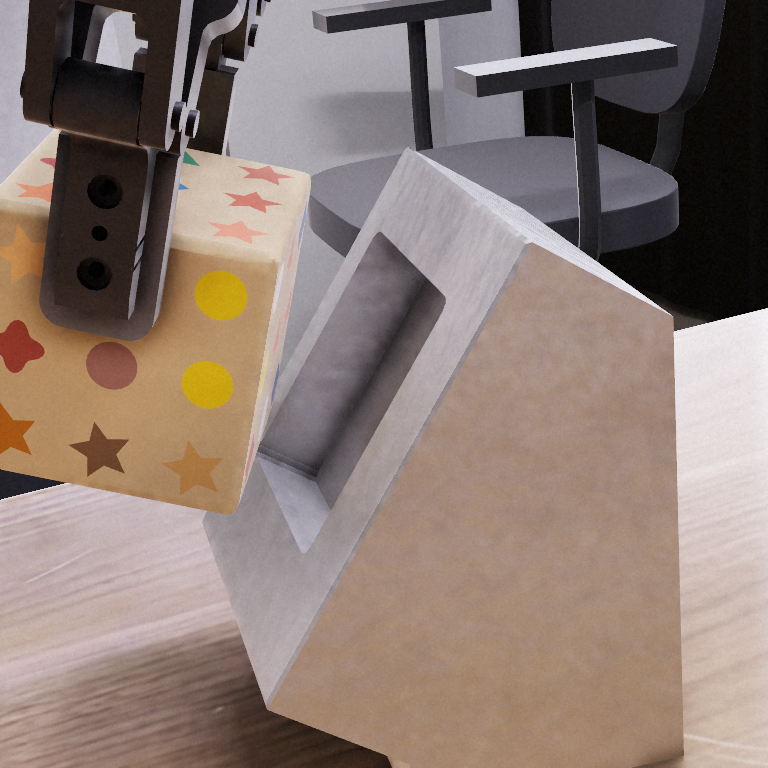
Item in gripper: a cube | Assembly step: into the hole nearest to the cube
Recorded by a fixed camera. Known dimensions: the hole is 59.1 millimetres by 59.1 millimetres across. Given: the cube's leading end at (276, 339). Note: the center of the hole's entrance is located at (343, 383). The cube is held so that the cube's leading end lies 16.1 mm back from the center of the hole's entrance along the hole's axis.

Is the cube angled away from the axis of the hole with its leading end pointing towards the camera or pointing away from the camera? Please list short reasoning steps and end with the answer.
If it were straight, the cube would be seen about 73° from end-on
It's seen about 94° from end-on
Its tail end leans 94 - 73 = 21° away from the camera, so its leading end points towards the camera
Answer: towards
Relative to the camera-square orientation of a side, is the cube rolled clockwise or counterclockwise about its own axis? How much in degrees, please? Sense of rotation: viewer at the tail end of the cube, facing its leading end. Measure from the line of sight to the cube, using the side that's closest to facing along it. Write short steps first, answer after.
Across its leading end, its midline runs from (256, 457) to (298, 213)
Square to the camera, that would run from (250, 471) to (303, 206)
So it's rolled about 23° clockwise
Answer: clockwise, 23 deg
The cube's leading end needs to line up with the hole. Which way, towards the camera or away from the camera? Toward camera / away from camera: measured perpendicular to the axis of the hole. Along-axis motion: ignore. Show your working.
Leading end at (276, 339), hole at (343, 383)
Gap along the axis ≈ 16.1 mm
Pushed straight in, it lands at (342, 370)
Its miss has a component of 6.8 px away from the camera
Scale that way ≈ 1.56 px/mm
Offset = 6.8 / 1.56 = 4.4 mm
Answer: towards
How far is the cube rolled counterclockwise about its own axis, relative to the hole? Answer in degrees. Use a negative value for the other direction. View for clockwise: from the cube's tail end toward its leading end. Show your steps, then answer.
Across its leading end, its midline runs from (256, 457) to (298, 213)
Matched to the hole, that would run from (253, 466) to (301, 207)
So it's rolled about 11° clockwise
Answer: -11
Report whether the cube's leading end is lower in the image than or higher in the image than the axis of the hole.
higher
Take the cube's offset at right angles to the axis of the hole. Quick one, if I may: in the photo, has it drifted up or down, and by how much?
Up, 2.5 mm
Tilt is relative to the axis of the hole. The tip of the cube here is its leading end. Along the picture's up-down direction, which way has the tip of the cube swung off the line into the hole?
Upward
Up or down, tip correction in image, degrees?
Down 14°
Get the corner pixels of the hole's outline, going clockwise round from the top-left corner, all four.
(378, 228), (449, 300), (304, 558), (254, 453)
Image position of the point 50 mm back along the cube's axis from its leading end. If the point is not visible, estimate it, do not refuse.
(44, 292)
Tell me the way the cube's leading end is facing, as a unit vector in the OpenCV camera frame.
[0.98, 0.20, 0.00]
